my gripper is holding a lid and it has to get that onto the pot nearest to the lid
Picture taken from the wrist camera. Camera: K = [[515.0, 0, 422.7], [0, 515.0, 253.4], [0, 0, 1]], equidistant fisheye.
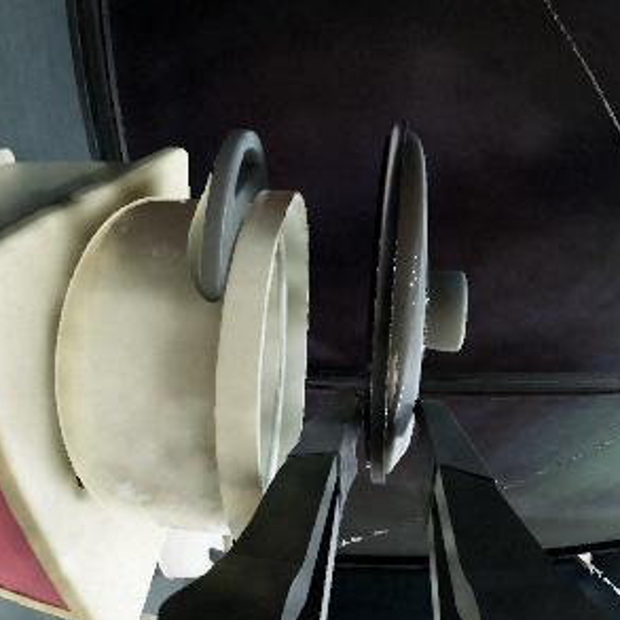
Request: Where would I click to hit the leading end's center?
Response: (378, 300)
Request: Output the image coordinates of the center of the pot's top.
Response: (290, 373)
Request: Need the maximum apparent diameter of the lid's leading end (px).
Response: 332 px
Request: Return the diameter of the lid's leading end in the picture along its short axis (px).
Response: 16 px
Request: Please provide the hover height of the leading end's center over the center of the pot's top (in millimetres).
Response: 27.6 mm
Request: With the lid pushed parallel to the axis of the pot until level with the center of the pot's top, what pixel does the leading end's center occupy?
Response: (297, 295)
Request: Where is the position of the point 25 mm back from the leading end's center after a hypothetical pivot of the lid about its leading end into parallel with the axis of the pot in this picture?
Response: (451, 304)
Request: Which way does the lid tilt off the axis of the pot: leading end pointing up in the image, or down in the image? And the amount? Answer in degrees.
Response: Up, 1 degree
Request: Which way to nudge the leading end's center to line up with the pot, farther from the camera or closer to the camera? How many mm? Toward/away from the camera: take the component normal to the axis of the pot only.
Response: Can't tell exactly from this view: probably between 13.0 mm closer and 8.0 mm farther. A closer look or another angle would help.
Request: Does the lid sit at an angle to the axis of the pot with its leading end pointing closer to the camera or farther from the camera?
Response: Farther
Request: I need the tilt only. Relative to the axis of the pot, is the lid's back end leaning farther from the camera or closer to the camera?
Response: Closer
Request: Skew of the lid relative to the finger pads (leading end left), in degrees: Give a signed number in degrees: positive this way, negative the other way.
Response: 89
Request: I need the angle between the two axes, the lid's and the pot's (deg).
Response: 5 degrees
